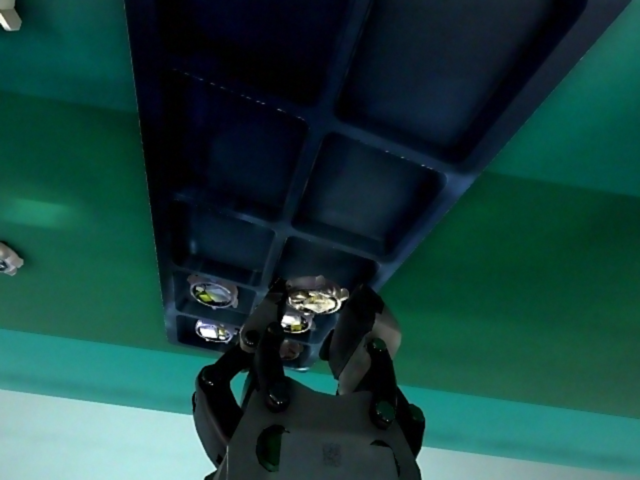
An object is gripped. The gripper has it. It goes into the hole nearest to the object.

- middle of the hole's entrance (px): (319, 278)
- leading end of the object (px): (314, 289)
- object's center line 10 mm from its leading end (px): (313, 303)
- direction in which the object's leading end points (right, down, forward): [0.09, -0.77, 0.63]
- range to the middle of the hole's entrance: 18.8 cm
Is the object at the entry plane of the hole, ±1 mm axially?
no
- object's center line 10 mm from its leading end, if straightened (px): (313, 302)
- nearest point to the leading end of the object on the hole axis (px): (318, 289)
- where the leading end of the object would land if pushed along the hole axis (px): (316, 277)
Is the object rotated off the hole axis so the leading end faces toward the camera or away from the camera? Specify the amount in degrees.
toward, 7 degrees
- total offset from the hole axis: 2.7 mm
